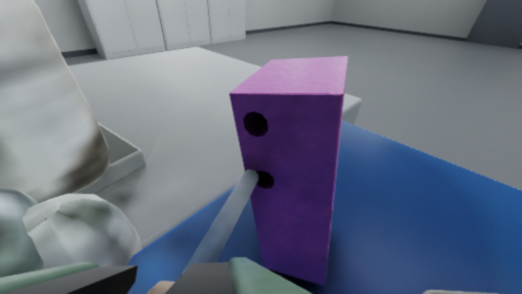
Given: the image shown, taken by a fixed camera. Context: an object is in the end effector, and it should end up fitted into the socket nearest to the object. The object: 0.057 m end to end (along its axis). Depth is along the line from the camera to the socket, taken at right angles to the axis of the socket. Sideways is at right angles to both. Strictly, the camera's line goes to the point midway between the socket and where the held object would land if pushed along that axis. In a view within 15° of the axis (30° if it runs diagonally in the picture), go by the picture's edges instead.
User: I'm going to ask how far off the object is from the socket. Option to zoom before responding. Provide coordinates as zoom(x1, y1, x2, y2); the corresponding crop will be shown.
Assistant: zoom(160, 120, 290, 250)
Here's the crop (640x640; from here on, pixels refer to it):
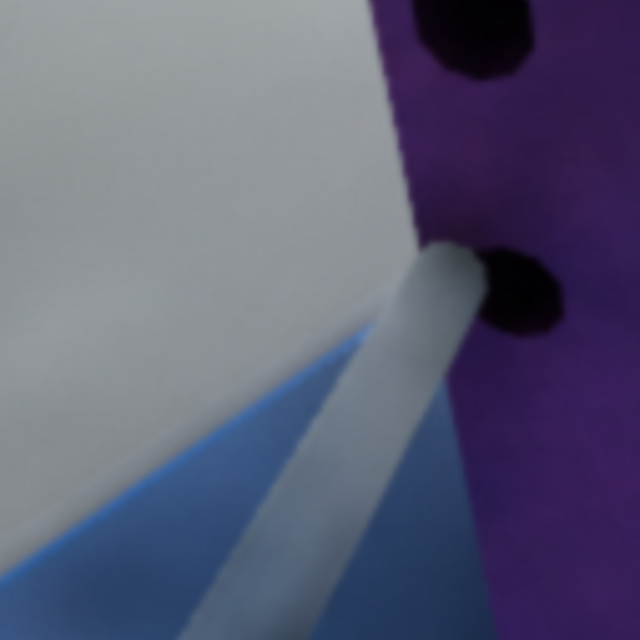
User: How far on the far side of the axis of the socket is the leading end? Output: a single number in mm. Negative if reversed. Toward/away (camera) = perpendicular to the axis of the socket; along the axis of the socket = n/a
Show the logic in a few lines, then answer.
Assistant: Leading end at (454, 266), socket at (511, 293)
Gap along the axis ≈ 1.2 mm
Pushed straight in, it lands at (461, 255)
Its miss has a component of 9.0 px towards the camera
Scale that way ≈ 9.05 px/mm
Offset = 9.0 / 9.05 = 1.0 mm
Answer: -1.0
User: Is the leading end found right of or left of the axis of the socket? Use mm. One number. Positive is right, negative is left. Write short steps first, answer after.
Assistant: Leading end at (454, 266), socket at (511, 293)
Gap along the axis ≈ 1.2 mm
Pushed straight in, it lands at (461, 255)
Its miss has a component of 62.0 px left
Scale that way ≈ 13.17 px/mm
Offset = 62.0 / 13.17 = 4.7 mm
Answer: -4.7
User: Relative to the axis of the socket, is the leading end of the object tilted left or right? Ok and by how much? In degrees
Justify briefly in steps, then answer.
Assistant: Leading end at (454, 266)
20 mm back along its center line: (337, 484)
If it were straight, that would be at (332, 478)
The difference has a component of 6.7 px right
At about 16.48 px/mm, that's 6.7 / 16.48 = 0.4 mm
Its rear end leans asin(0.4 / 20) = 1° that way, so its leading end points left
Answer: left, 1°
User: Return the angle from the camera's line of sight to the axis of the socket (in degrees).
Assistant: 47°
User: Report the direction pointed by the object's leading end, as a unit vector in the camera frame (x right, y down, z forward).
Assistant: [0.33, -0.57, 0.76]
